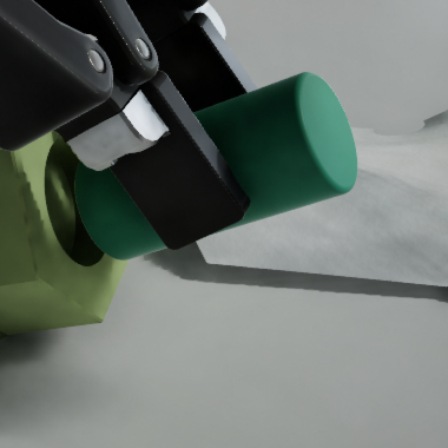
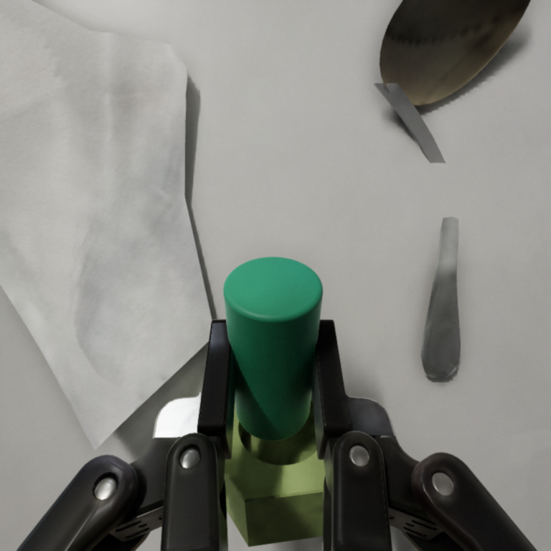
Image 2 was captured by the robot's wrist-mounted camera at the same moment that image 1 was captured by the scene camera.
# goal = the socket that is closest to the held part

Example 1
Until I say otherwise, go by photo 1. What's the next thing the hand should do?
Tilt the held part's back end 7° down in the image and 4° away from the camera, pivoting on its leading end. Move the held part 0.27 cm up in the image and 0.50 cm toward the camera. Then guide it straight in.
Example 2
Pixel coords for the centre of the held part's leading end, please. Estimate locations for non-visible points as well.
(107, 205)
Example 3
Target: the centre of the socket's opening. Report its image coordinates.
(79, 200)
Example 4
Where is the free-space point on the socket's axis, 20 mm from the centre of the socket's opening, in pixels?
(151, 186)
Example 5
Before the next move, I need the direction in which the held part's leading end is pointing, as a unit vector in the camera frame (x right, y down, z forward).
[-0.80, 0.28, 0.54]
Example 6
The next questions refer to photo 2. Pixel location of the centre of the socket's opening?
(281, 424)
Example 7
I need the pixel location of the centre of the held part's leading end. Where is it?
(272, 406)
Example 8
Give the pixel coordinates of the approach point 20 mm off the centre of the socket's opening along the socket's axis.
(281, 386)
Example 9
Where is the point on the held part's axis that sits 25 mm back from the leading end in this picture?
(272, 365)
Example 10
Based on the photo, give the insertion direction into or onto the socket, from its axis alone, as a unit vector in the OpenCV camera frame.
[0.01, 0.87, 0.49]
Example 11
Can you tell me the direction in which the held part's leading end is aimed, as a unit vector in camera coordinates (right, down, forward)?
[-0.01, 0.79, 0.61]
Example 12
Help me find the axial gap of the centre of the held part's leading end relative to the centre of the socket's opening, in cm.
0.48 cm
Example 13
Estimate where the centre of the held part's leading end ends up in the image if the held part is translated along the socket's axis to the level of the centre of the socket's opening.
(272, 414)
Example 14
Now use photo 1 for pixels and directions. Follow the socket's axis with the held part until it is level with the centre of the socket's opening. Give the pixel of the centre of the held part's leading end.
(90, 208)
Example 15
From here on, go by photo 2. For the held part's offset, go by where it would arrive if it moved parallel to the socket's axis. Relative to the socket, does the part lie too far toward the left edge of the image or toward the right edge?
It lies too far toward the left edge.
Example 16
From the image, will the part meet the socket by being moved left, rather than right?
No
